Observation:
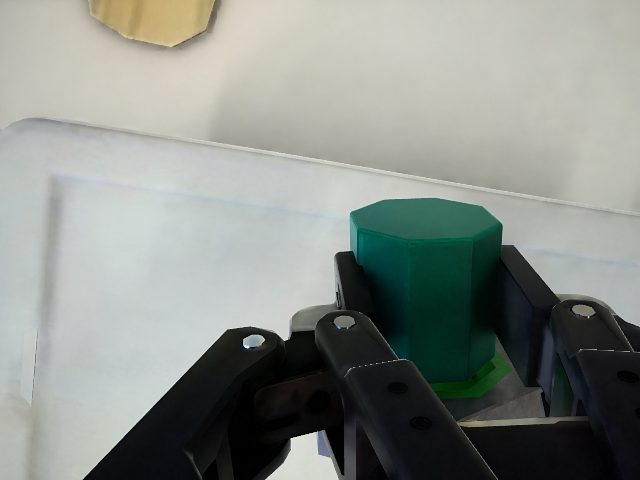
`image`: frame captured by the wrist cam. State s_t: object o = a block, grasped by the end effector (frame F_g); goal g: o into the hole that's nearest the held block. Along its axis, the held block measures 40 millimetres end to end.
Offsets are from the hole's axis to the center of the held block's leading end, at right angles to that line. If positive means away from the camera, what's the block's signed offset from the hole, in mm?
-1.7 mm
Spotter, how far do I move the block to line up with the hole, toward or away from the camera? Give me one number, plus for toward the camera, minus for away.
-1.7 mm
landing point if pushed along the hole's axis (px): (420, 360)
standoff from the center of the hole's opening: 3.4 mm
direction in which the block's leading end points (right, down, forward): [0.03, 0.94, 0.34]
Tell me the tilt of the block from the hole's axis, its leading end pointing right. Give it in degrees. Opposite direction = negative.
0.4
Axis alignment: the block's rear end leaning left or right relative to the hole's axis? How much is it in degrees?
left, 0.4°
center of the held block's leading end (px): (420, 349)
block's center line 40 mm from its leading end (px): (423, 216)
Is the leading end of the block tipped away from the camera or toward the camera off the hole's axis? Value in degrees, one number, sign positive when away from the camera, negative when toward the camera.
5.2
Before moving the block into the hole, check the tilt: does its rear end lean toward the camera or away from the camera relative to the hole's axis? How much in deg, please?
toward, 5.2°
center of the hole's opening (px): (420, 357)
